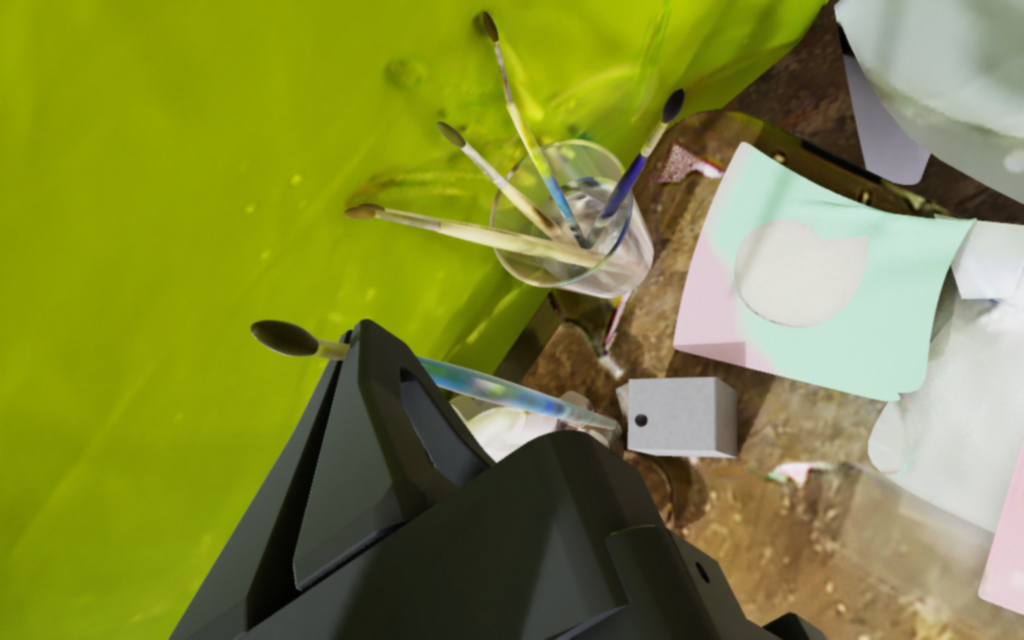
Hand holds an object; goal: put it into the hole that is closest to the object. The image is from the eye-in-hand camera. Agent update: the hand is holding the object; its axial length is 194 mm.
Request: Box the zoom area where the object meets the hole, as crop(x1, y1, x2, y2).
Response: crop(550, 380, 670, 500)
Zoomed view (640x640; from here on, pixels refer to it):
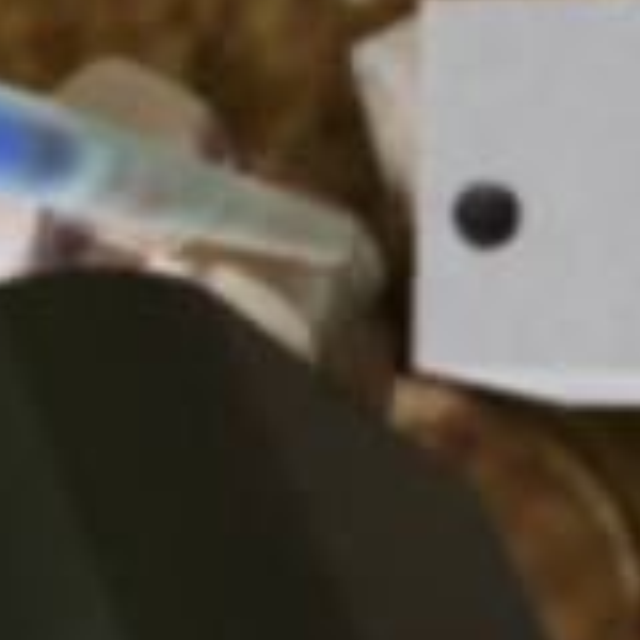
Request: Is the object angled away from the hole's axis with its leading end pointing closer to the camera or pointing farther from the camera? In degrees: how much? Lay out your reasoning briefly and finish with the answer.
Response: Leading end at (335, 239)
50 mm back along its center line: (80, 170)
If it were straight, that would be at (67, 159)
The difference has a component of 14.6 px closer to the camera
At about 14.27 px/mm, that's 14.6 / 14.27 = 1.0 mm
Its back end leans asin(1.0 / 50) = 1° that way, so its leading end points farther from the camera
So: Farther, 1°
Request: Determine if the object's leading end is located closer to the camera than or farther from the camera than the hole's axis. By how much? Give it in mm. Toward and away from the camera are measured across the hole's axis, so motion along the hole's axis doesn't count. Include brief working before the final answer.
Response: Leading end at (335, 239), hole at (486, 214)
Gap along the axis ≈ 53.7 mm
Pushed straight in, it lands at (550, 303)
Its miss has a component of 86.5 px closer to the camera
Scale that way ≈ 11.21 px/mm
Offset = 86.5 / 11.21 = 7.7 mm
So: Closer, 7.7 mm
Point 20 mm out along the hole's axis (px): (411, 188)
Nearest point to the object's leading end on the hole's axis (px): (265, 138)
